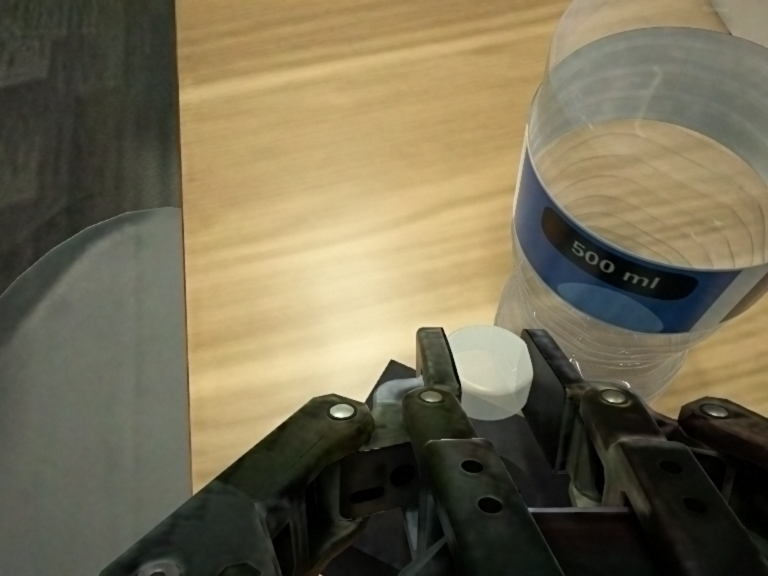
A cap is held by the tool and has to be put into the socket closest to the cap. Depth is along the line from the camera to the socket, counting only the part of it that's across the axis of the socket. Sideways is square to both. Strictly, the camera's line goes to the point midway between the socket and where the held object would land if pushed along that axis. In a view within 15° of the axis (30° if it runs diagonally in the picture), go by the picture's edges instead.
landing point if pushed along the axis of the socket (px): (444, 466)
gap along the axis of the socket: 34 mm
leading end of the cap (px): (482, 383)
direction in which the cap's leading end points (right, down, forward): [-0.02, 0.77, 0.64]
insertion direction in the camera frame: [-0.25, 0.82, 0.51]

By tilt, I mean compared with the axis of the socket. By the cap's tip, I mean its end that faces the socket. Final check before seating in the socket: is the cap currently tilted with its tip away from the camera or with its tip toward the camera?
It is tilted with its tip 13° away from the camera.

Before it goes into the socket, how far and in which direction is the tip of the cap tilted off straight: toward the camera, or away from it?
13° away from the camera

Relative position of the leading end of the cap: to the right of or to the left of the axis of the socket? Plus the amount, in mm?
left, 16 mm

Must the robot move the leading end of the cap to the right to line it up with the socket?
yes

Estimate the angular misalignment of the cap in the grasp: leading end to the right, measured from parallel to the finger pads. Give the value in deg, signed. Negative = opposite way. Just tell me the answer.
+1

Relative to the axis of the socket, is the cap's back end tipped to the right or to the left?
left
